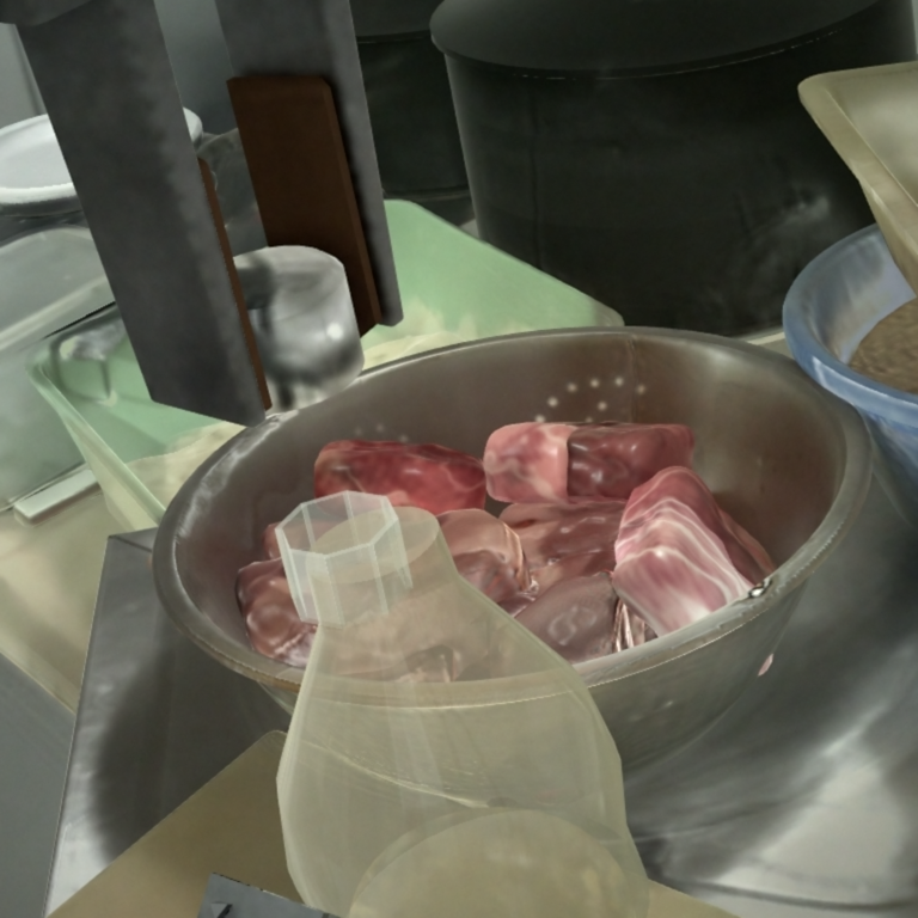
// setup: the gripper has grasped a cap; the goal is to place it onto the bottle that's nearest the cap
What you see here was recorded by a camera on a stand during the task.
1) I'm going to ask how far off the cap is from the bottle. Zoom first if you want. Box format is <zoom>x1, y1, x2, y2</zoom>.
<zoom>80, 220, 480, 620</zoom>
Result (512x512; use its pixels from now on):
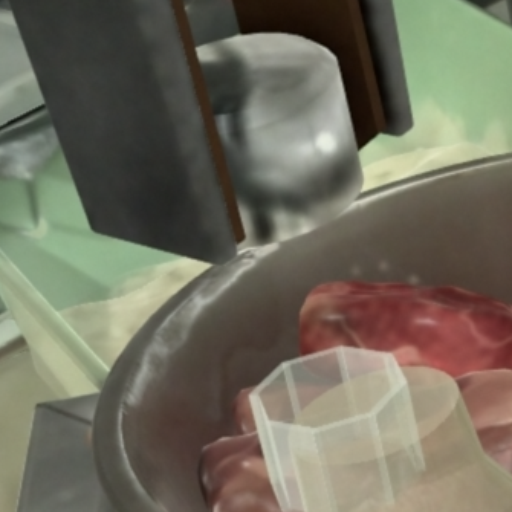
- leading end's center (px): (263, 196)
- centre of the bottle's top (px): (326, 388)
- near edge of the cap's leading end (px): (274, 243)
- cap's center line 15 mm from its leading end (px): (239, 105)
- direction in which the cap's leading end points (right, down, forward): [0.18, 0.85, 0.50]
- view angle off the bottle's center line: 59.1°
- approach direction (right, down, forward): [0.16, 0.85, 0.50]
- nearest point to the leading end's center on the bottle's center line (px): (282, 199)
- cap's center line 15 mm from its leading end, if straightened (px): (241, 104)
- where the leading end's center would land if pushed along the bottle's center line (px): (308, 384)

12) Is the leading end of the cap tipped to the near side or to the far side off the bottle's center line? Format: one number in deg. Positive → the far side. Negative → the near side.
+0.5

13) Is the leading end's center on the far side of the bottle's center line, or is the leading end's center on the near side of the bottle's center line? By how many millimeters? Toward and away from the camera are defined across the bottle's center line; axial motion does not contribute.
far side, 2 mm

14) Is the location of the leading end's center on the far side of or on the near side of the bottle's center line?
far side
